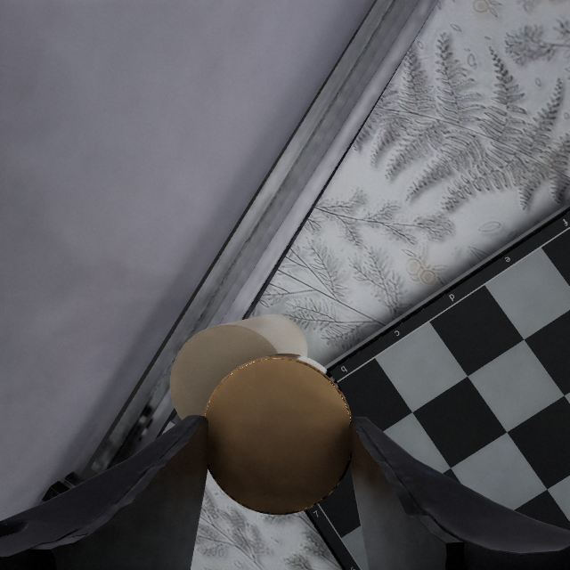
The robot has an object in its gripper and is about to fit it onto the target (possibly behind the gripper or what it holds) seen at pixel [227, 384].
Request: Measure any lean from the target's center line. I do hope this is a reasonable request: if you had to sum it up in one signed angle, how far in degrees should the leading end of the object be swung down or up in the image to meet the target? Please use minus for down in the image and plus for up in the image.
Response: +5°

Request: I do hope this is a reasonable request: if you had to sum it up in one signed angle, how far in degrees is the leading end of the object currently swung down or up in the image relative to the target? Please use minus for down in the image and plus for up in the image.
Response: -5°

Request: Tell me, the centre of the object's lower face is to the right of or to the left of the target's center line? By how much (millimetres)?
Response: 21 mm right

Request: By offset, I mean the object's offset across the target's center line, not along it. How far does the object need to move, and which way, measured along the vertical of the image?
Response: 10 mm toward the top
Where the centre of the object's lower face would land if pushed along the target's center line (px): (286, 413)
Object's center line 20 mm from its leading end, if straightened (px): (278, 430)
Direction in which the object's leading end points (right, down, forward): [0.07, 0.11, 0.99]
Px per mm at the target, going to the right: 2.7
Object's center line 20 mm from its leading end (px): (281, 424)
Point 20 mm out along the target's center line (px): (213, 395)
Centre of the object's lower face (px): (285, 415)

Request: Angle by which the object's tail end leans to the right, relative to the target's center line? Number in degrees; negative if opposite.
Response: 2

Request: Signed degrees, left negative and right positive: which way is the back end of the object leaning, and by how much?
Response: +2°
